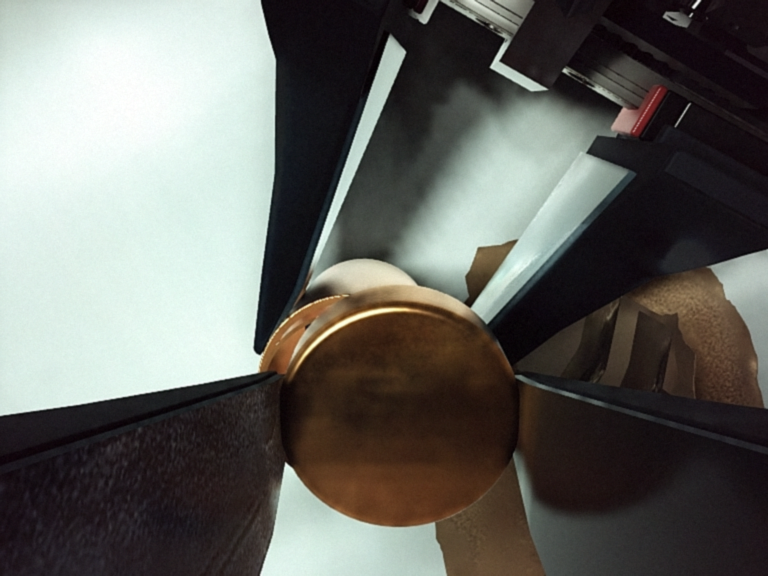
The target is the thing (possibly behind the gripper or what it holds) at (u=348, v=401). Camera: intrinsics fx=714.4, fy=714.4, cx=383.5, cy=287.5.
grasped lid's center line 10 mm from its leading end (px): [399, 420]
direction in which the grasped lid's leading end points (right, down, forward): [0.00, -0.24, 0.97]

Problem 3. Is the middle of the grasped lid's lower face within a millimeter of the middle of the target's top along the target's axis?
no
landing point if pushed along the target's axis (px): [397, 372]

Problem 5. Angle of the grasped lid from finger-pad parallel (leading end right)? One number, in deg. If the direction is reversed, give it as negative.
0

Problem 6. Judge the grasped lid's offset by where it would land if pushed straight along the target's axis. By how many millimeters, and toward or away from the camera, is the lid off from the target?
5.7 mm toward the camera.

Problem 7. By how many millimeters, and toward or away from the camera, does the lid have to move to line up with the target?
5.7 mm away from the camera.

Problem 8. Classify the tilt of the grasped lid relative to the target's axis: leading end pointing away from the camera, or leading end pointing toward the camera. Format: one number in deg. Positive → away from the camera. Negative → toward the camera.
-5

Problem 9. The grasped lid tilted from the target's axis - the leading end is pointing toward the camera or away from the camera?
toward

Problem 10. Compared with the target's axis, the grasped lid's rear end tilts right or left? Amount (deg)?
right, 1°
